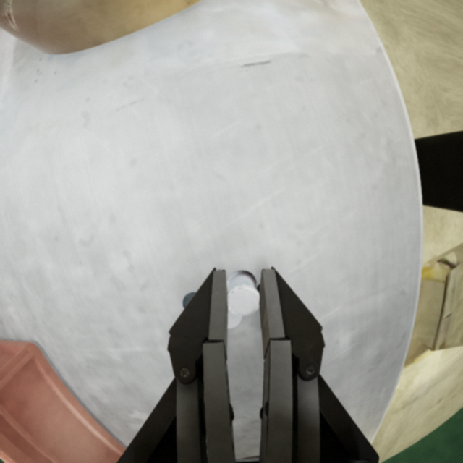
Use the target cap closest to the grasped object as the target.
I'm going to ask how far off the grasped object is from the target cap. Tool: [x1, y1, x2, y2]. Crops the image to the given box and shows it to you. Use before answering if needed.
[190, 240, 290, 340]
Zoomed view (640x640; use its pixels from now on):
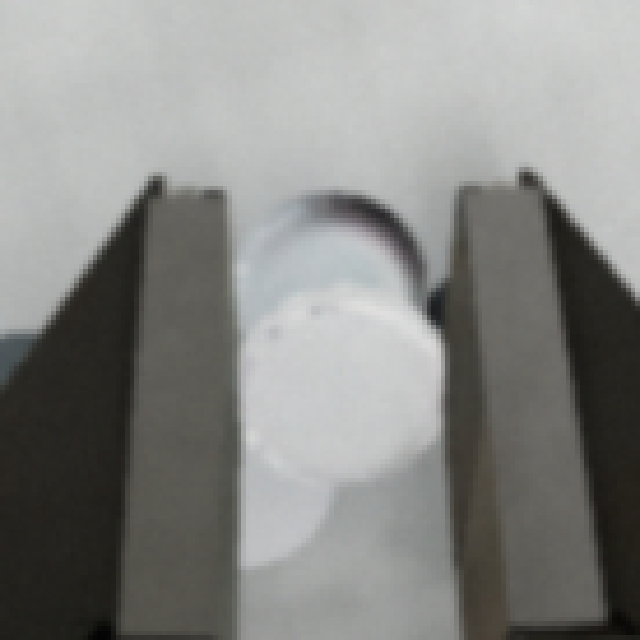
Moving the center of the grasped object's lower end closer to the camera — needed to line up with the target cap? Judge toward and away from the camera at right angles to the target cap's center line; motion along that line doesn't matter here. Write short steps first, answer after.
Leading end at (341, 382), target cap at (330, 293)
Gap along the axis ≈ 14.6 mm
Pushed straight on, it lands at (331, 312)
Its miss has a component of 18.8 px farther from the camera
Scale that way ≈ 9.22 px/mm
Offset = 18.8 / 9.22 = 2.0 mm
Final answer: Yes
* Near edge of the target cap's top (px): (317, 201)
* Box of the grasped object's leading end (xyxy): [231, 284, 449, 474]
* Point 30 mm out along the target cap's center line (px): (353, 452)
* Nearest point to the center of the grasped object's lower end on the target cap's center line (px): (340, 362)
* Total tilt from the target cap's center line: 1 degree
